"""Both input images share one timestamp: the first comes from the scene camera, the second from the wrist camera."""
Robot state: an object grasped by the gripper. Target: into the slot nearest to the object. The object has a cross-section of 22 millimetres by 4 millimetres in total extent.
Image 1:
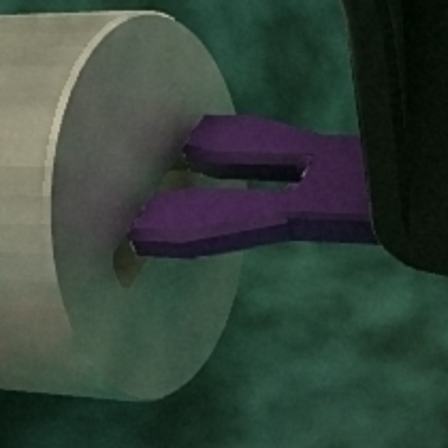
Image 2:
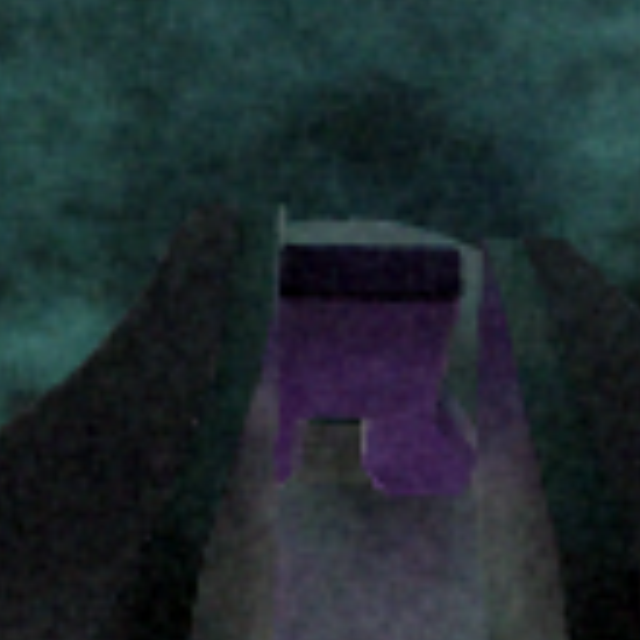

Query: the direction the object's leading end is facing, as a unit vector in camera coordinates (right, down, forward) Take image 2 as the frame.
[-0.08, 0.63, 0.77]
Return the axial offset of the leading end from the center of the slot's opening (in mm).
0.5
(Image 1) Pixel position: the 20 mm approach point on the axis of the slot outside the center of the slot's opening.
(329, 214)
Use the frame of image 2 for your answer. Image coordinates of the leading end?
(328, 475)
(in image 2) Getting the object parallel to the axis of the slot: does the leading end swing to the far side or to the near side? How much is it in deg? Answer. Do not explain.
1° to the far side
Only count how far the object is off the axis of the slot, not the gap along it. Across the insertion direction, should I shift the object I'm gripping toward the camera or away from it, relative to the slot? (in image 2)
I should shift it away from the camera.
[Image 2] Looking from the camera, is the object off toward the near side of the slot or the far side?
Near side
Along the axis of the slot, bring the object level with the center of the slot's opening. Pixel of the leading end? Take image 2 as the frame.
(328, 477)
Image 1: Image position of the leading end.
(167, 182)
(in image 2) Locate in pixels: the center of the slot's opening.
(354, 453)
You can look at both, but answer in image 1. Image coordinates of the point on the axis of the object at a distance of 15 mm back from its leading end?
(293, 186)
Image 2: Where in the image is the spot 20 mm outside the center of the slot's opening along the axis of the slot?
(372, 355)
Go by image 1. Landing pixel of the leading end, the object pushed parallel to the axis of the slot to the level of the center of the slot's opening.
(163, 182)
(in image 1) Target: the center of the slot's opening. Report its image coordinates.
(162, 209)
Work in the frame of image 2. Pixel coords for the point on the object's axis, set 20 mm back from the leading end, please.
(341, 374)
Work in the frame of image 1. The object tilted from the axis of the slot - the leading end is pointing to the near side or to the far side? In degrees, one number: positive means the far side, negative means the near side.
-1
